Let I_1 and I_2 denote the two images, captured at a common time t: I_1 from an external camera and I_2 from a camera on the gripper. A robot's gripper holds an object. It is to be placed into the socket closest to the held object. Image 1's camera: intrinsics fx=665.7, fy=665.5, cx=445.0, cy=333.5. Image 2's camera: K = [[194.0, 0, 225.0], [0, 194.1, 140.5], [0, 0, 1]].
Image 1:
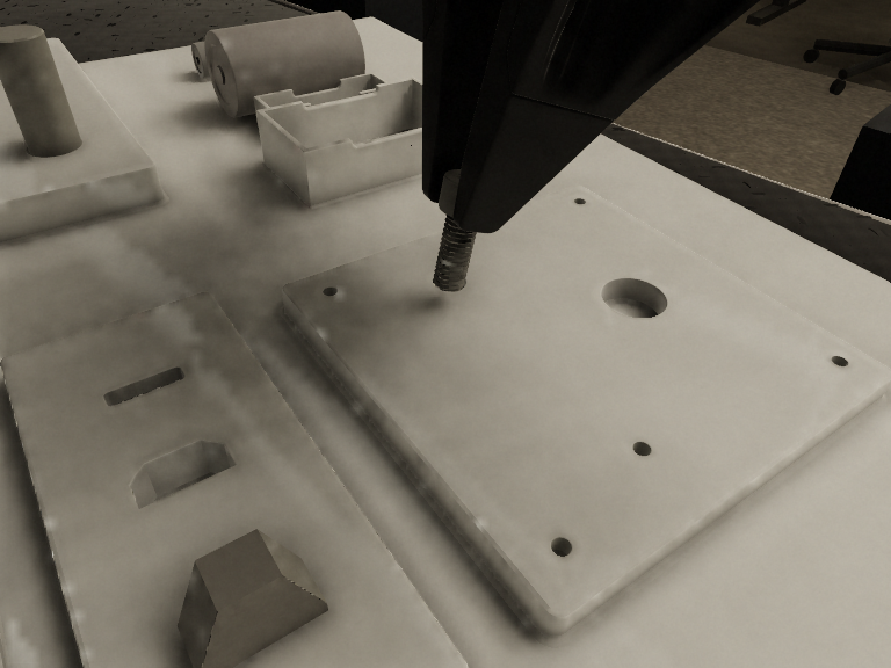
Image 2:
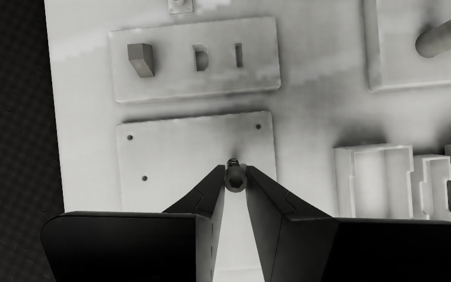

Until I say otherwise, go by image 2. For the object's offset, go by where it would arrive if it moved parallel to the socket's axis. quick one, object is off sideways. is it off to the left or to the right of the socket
to the left

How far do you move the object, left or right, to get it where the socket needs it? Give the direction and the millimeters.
7.3 mm right

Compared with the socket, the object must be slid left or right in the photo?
Right

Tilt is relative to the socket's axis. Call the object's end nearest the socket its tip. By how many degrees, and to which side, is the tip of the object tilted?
2° to the left

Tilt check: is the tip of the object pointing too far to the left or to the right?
left

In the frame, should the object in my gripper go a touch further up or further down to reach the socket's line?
down

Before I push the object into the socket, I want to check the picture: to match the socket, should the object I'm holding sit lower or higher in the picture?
lower

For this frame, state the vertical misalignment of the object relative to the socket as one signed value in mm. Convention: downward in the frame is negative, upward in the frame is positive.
+4.9 mm

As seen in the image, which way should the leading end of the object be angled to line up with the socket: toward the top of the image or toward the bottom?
bottom

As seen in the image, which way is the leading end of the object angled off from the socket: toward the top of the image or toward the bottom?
top
